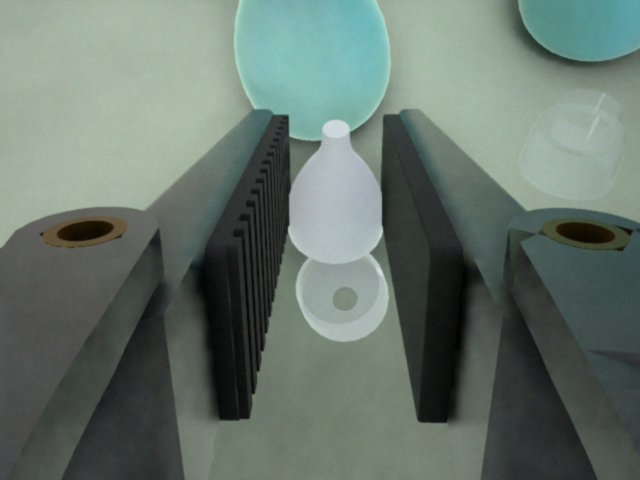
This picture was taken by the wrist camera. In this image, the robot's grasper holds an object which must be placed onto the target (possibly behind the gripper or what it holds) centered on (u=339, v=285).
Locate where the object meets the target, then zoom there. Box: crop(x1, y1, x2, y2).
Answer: crop(120, 40, 460, 380)
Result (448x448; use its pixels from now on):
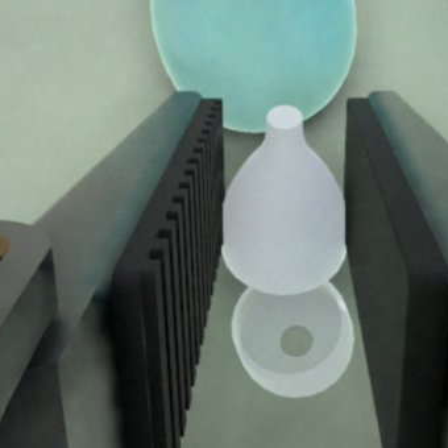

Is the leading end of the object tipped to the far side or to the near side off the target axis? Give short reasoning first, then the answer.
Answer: Leading end at (283, 244)
20 mm back along its center line: (284, 150)
If it were straight, that would be at (265, 186)
The difference has a component of 30.4 px to the far side
At about 6.59 px/mm, that's 30.4 / 6.59 = 4.6 mm
Its back end leans asin(4.6 / 20) = 13° that way, so its leading end points to the near side
Answer: Near side

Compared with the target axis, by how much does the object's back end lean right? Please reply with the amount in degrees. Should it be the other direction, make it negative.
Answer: 12

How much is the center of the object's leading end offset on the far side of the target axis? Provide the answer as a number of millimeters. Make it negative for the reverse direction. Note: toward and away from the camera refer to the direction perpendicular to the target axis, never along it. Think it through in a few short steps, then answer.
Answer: Leading end at (283, 244), target at (289, 322)
Gap along the axis ≈ 9.0 mm
Pushed straight on, it lands at (290, 265)
Its miss has a component of 54.0 px to the far side
Scale that way ≈ 5.74 px/mm
Offset = 54.0 / 5.74 = 9.4 mm
Answer: 9.4
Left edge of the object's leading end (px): (221, 257)
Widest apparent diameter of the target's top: 119 px
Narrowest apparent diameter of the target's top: 112 px
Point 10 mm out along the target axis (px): (281, 303)
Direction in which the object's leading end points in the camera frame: [0.01, 0.61, 0.79]
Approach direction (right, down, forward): [0.14, 0.36, 0.92]
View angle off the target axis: 18°
